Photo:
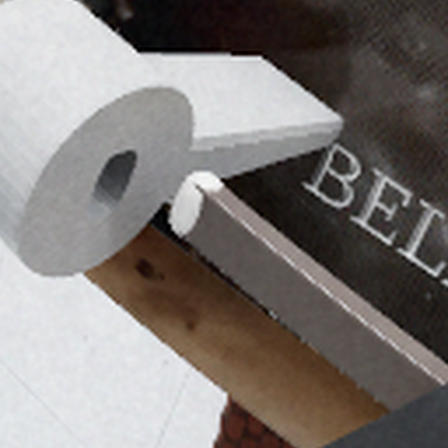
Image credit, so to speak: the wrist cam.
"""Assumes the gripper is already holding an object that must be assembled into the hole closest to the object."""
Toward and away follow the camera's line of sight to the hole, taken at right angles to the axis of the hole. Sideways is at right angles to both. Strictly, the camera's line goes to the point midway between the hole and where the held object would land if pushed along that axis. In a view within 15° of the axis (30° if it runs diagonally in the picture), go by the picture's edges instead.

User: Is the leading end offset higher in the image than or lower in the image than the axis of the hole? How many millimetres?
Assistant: Higher, 5.6 mm
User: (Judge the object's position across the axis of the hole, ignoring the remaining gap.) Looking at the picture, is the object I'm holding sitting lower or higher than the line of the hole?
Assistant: higher
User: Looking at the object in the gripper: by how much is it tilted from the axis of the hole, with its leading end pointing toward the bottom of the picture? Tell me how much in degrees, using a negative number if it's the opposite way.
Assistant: 0
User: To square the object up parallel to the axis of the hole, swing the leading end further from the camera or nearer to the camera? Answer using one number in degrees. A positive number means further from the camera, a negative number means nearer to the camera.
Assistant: -2
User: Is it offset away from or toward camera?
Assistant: Away
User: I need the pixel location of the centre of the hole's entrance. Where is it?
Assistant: [111, 185]
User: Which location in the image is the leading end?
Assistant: [184, 195]
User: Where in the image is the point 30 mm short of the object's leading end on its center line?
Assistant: [351, 334]
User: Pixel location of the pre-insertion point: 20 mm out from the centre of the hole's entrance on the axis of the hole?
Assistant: [212, 276]
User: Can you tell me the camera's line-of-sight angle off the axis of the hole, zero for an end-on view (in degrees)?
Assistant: 60 deg
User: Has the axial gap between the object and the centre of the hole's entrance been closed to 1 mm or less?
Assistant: No
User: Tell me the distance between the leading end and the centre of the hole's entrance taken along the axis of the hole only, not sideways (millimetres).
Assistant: 8.5 mm
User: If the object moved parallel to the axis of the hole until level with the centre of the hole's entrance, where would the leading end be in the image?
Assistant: [144, 159]
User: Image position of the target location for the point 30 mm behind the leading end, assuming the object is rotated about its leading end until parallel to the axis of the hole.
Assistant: [351, 336]
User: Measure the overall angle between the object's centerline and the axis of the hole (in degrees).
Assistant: 2 deg
